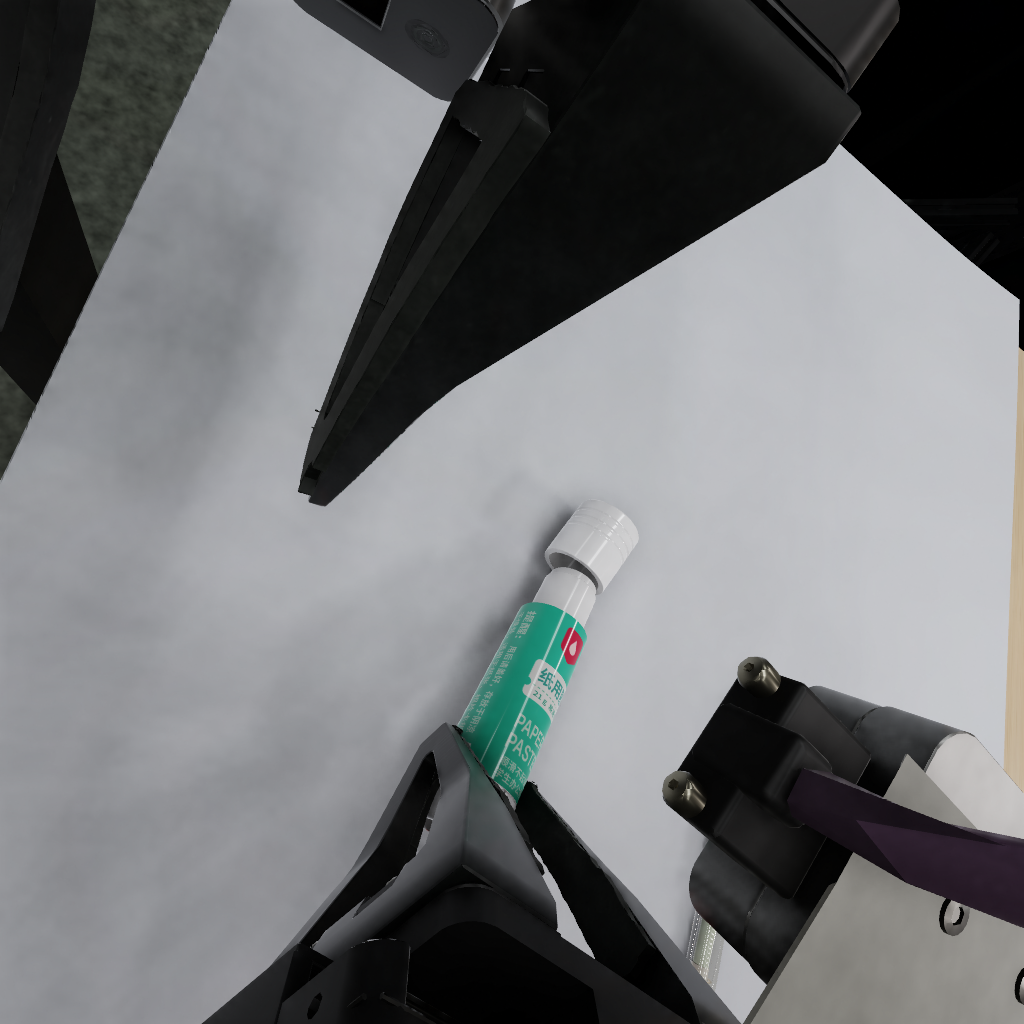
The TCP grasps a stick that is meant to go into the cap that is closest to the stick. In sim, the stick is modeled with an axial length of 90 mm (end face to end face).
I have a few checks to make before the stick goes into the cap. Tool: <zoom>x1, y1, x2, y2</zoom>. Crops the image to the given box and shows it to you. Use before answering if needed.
<zoom>430, 510, 680, 760</zoom>
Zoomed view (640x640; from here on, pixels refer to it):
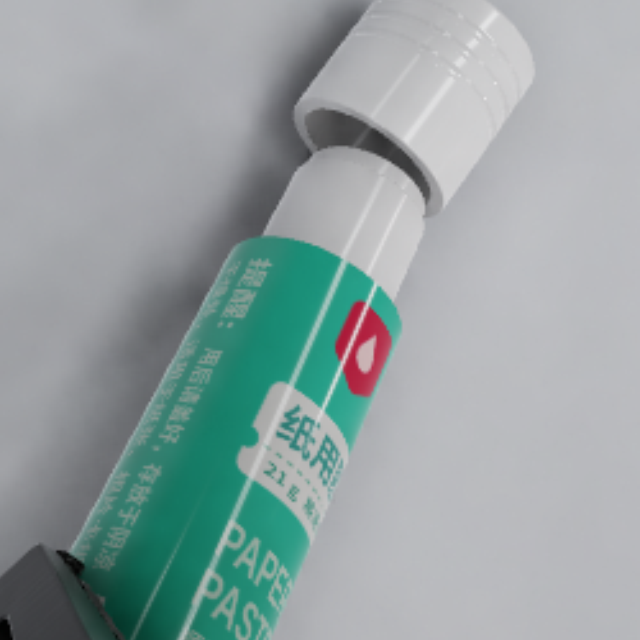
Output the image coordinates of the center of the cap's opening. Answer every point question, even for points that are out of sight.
[366, 159]
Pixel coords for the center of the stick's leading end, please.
[365, 189]
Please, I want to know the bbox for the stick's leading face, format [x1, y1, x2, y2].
[307, 145, 425, 230]
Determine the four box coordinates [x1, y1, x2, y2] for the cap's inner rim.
[305, 108, 430, 209]
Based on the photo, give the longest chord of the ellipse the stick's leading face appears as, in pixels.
127
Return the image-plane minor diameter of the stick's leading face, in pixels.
70
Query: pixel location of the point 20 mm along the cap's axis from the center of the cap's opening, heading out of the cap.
[286, 270]
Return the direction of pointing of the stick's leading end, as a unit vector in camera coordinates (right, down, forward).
[0.42, -0.67, 0.61]
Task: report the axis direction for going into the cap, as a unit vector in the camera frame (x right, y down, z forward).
[0.58, -0.71, 0.40]
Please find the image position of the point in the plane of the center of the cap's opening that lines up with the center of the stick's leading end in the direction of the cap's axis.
[379, 170]
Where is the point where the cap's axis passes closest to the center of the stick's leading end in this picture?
[353, 178]
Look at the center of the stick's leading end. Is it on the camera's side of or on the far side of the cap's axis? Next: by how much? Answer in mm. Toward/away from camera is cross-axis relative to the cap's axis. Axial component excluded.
1 mm to the far side
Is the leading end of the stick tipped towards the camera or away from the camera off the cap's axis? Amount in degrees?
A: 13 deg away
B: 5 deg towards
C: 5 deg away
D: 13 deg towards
A
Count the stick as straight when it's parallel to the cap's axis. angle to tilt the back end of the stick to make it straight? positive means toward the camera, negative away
-13°
